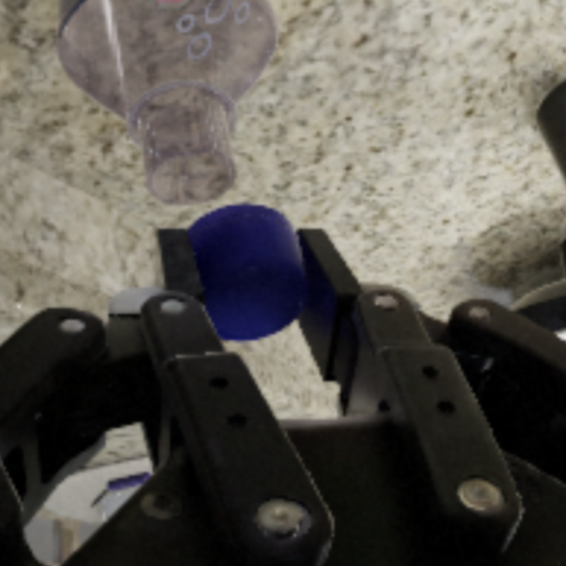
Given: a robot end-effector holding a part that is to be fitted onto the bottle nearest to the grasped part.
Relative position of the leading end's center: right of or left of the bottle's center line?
Right
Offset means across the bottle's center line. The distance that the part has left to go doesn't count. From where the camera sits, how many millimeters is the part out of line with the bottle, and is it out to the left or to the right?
8.9 mm, to the right
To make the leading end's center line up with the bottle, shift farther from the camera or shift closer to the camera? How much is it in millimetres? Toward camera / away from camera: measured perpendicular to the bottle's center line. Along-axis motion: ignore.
Farther, 1.9 mm
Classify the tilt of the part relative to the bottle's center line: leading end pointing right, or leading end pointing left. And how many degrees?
Right, 0.3°
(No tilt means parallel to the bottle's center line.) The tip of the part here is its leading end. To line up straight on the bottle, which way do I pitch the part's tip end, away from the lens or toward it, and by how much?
Toward the lens, 13.8°
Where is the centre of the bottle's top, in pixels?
(191, 178)
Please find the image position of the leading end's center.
(238, 248)
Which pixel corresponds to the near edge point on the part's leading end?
(231, 203)
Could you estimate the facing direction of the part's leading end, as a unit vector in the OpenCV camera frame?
[-0.01, -0.67, 0.75]
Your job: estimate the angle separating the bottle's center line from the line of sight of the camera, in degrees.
52.8°
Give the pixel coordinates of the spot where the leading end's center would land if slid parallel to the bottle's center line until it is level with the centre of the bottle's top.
(222, 168)
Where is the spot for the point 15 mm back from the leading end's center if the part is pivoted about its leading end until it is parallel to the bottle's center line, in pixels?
(247, 301)
